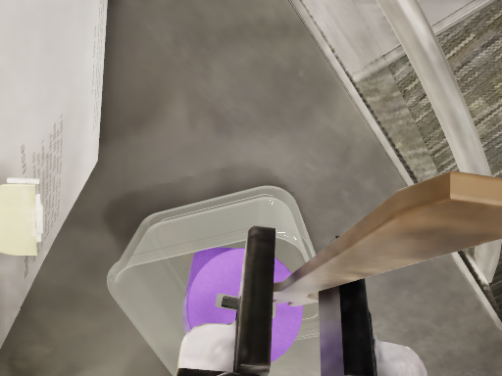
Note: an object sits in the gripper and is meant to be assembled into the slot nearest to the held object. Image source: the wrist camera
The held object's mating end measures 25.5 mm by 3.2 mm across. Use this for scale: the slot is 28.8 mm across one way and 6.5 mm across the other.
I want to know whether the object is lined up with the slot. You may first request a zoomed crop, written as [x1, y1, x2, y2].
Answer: [160, 136, 400, 376]
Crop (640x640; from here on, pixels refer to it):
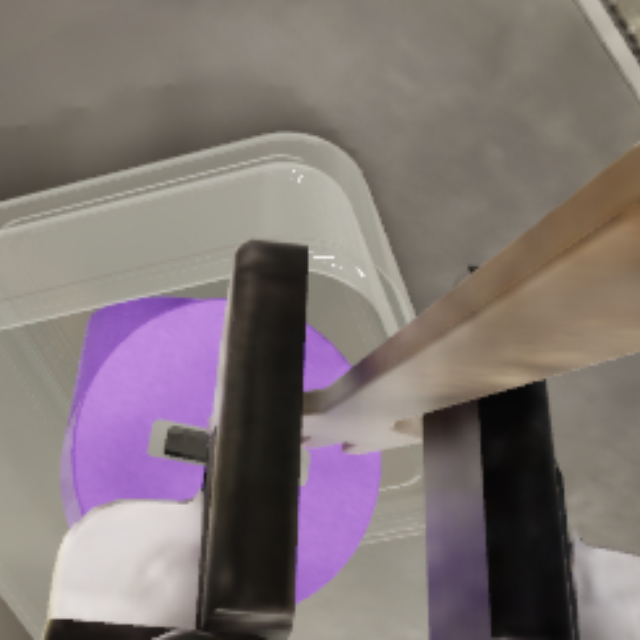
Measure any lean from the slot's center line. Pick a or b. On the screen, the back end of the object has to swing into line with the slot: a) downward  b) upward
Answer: b
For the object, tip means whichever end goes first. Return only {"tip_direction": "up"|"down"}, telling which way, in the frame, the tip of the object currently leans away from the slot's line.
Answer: {"tip_direction": "up"}
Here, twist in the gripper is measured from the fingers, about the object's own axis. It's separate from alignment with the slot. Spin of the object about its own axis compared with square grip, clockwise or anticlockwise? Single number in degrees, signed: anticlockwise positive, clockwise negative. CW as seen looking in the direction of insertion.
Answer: -1
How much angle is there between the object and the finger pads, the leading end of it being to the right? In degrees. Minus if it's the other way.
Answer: -1
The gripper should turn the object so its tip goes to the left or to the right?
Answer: So the tip goes to the left.
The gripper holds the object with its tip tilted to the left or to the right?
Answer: The tip is tilted to the right.
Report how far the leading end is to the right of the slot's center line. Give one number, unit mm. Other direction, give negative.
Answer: -5.8
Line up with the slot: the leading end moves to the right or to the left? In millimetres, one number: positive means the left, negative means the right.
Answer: -5.8
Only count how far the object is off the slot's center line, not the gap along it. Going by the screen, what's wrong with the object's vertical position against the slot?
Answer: It's low
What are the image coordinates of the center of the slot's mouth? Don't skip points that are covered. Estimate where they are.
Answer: x=230, y=452
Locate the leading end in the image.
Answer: x=284, y=435
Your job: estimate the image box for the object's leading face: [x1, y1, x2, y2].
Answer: [206, 415, 361, 455]
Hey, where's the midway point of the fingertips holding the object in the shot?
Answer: x=366, y=302
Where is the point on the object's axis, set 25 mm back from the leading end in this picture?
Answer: x=307, y=424
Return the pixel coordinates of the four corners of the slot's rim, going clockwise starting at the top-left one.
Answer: x=168, y=424, x=295, y=450, x=291, y=480, x=162, y=454
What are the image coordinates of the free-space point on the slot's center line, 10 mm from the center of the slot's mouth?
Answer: x=238, y=446
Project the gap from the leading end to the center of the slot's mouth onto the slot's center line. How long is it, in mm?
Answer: Hard to tell from nearly end-on: roughly 66 to 96 mm. A side view would help.
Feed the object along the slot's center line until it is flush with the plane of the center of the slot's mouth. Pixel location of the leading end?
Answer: x=203, y=482
